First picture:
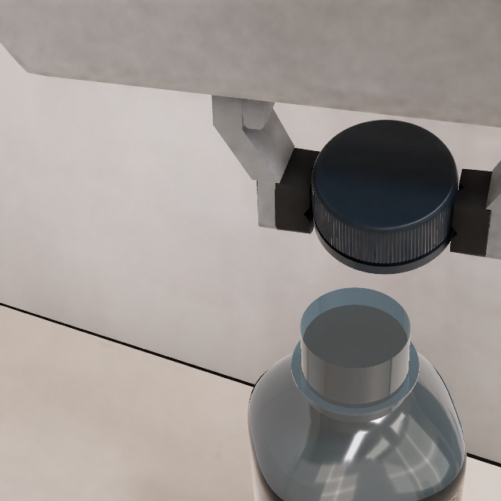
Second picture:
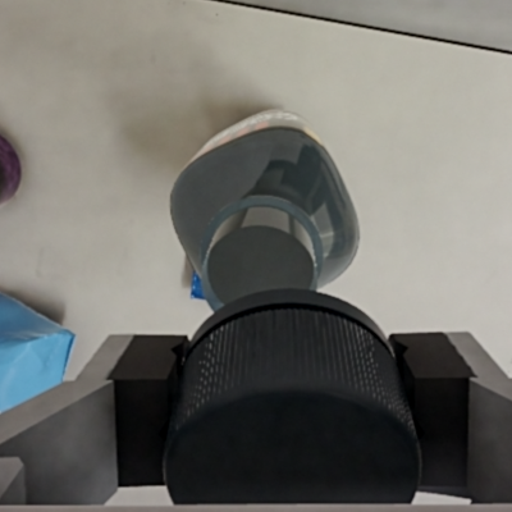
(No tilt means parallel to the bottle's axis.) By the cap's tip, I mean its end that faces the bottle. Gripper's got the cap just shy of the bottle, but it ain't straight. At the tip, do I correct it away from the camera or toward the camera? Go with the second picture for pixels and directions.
Away

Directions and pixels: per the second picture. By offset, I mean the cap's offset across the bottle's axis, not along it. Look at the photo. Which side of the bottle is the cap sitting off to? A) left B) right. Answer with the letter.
B

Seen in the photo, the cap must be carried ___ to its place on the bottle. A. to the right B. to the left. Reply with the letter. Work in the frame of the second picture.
B

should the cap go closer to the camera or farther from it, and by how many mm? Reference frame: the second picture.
farther from the camera, 4 mm

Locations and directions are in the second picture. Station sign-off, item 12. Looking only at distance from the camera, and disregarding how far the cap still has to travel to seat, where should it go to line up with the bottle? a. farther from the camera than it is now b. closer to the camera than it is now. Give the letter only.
a
